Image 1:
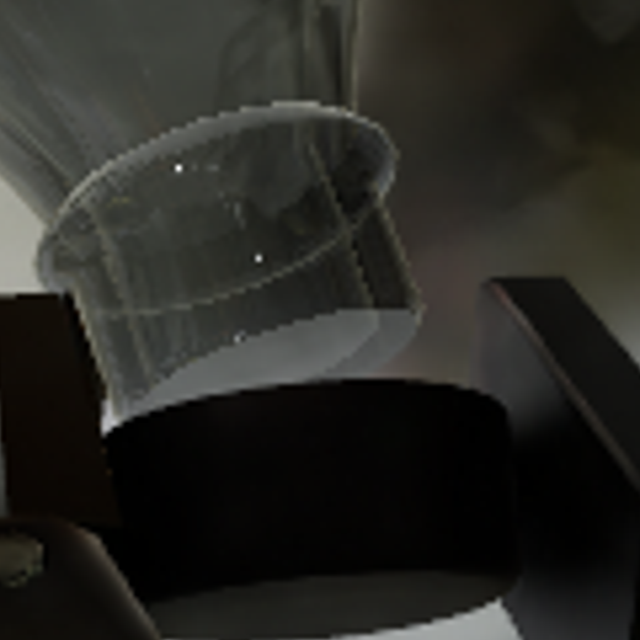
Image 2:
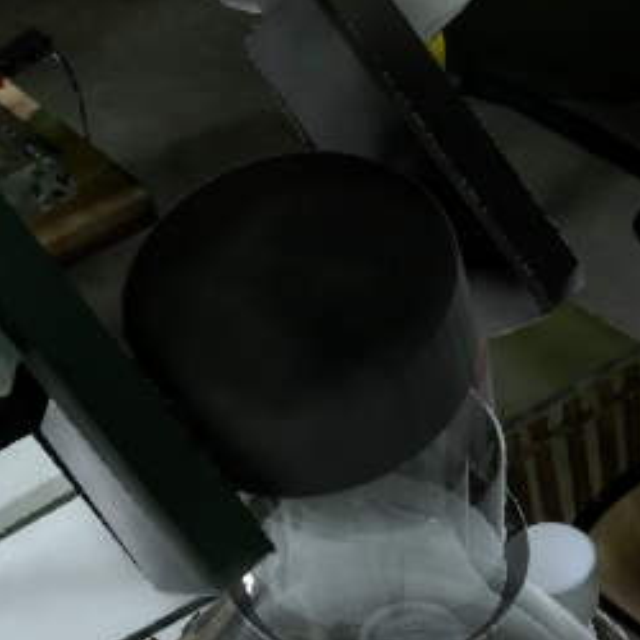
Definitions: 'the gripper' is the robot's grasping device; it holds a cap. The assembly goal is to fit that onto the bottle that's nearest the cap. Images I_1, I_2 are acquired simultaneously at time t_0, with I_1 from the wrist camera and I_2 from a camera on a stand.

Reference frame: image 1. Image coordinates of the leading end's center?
(299, 436)
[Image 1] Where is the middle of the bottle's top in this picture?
(272, 378)
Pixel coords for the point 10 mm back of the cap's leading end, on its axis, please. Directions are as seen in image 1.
(310, 573)
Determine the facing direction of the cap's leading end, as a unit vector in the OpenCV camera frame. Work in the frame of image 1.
[-0.02, -0.91, 0.42]
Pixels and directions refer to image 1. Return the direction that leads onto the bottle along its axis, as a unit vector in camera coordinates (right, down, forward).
[-0.24, -0.85, 0.47]
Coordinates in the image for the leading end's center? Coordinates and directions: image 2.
(313, 358)
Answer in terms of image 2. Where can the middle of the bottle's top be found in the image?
(366, 438)
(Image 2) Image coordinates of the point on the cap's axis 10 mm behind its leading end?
(290, 288)
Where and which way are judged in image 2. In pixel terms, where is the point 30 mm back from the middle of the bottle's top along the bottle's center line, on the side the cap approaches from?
(346, 167)
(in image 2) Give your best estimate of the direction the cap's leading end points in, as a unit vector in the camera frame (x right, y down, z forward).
[0.21, 0.69, 0.69]
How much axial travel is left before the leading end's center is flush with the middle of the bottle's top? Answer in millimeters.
6.5 mm
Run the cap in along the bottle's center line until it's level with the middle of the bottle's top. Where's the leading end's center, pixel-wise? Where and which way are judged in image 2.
(318, 411)
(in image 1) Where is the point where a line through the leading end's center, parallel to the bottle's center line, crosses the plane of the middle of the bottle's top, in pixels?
(271, 354)
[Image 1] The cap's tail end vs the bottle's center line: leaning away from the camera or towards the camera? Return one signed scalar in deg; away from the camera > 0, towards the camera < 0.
0.4
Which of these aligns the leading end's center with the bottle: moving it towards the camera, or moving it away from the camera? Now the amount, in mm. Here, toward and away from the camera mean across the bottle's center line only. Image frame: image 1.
away, 5.8 mm
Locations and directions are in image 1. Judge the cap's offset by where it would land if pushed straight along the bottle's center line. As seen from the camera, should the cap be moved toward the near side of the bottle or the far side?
far
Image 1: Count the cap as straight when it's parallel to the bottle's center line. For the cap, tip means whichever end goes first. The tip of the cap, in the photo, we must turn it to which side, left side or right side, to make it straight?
left
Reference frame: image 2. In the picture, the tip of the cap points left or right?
right
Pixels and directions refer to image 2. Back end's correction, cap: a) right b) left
a
